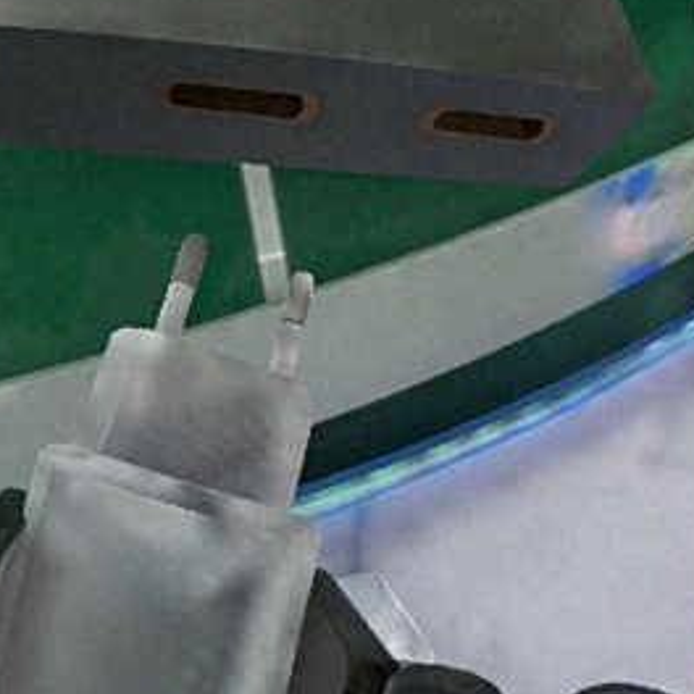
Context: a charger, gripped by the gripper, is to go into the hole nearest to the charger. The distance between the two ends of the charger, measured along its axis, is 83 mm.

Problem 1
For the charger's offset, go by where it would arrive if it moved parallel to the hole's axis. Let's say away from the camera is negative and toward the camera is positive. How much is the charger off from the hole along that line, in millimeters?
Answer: +6 mm

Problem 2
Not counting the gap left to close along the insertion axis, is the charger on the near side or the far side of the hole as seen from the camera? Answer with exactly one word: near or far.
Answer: near

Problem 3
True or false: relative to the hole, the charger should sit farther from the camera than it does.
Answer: True

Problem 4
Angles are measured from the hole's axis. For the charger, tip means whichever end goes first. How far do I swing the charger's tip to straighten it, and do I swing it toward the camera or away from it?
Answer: 2°, toward the camera

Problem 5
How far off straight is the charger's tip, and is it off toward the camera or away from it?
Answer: 2°, away from the camera

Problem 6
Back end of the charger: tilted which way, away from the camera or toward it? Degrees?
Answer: Toward the camera, 2°

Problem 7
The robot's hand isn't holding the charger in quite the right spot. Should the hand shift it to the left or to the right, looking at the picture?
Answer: It should shift it to the left.

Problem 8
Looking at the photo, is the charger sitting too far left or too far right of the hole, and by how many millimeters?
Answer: Too far right, 3 mm

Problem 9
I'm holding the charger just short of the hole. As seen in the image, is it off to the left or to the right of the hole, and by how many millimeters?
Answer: To the right, 3 mm

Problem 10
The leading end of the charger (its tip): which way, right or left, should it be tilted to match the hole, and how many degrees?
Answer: Left, 15°
